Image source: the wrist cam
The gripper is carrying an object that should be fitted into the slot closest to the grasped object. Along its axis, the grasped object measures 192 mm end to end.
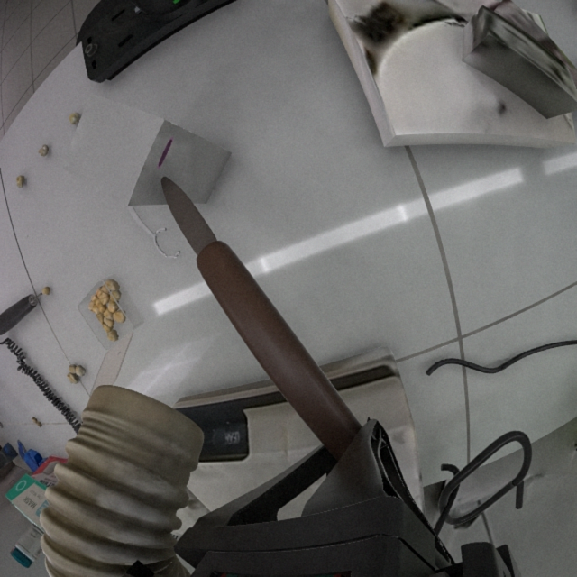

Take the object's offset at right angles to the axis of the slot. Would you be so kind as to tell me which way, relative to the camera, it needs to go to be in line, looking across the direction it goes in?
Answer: Toward the camera
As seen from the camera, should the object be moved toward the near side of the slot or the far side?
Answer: near
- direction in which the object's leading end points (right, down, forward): [-0.58, -0.81, 0.04]
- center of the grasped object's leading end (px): (162, 177)
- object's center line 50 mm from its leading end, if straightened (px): (253, 226)
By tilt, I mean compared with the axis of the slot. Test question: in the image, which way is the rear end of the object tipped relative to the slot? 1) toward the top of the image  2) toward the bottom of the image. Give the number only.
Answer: 2
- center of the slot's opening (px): (165, 153)
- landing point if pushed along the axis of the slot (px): (158, 175)
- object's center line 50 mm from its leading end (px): (217, 263)
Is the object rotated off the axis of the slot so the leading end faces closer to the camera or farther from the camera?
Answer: farther
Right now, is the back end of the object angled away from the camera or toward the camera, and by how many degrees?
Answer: Toward the camera, 8 degrees
